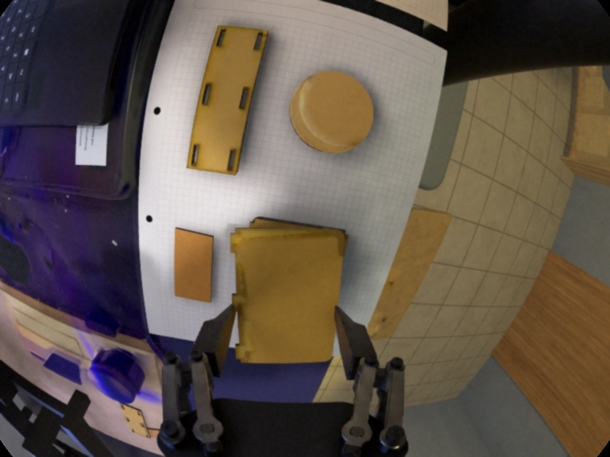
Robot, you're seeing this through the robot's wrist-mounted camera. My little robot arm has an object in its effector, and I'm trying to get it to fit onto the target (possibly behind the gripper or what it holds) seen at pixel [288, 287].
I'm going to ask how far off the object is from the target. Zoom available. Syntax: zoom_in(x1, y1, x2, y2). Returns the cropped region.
zoom_in(110, 157, 410, 457)
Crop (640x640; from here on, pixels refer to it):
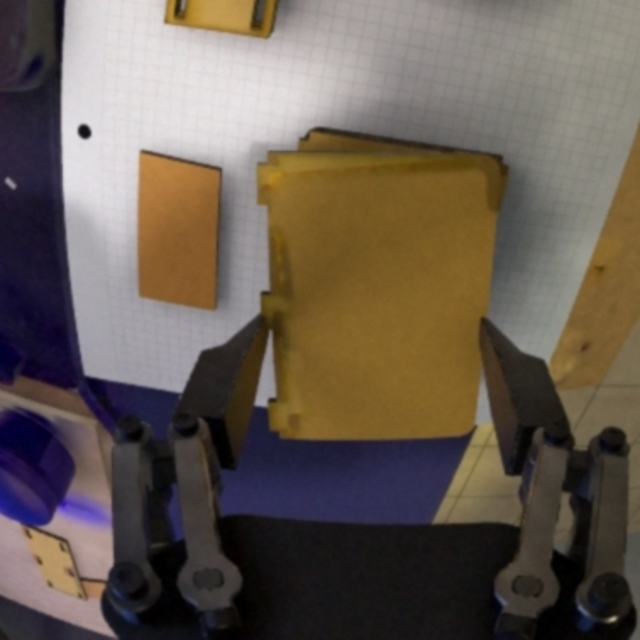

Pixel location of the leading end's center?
(374, 310)

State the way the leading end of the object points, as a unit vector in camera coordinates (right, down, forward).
[-0.10, -0.16, 0.98]

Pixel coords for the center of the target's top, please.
(381, 279)

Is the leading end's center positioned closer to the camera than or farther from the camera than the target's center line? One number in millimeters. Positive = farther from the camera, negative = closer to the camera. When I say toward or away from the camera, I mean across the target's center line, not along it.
-3.3

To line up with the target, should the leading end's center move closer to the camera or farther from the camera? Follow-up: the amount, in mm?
3.3 mm farther

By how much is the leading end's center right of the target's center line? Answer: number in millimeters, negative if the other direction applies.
-3.2

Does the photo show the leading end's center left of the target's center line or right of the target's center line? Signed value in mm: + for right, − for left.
-3.2

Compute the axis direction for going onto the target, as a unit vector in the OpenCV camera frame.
[-0.11, -0.34, 0.94]

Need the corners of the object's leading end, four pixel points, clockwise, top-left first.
(258, 146), (498, 154), (471, 432), (271, 432)

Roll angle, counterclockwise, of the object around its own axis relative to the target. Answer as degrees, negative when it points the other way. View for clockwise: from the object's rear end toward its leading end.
8

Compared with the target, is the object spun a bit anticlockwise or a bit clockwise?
anticlockwise

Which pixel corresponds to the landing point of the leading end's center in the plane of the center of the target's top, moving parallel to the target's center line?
(372, 272)

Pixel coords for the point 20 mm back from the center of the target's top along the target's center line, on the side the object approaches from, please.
(384, 311)

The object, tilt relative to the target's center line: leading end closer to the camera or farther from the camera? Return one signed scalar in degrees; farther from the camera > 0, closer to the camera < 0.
11

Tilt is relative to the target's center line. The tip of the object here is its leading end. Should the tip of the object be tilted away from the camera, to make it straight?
No

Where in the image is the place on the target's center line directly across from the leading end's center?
(385, 317)
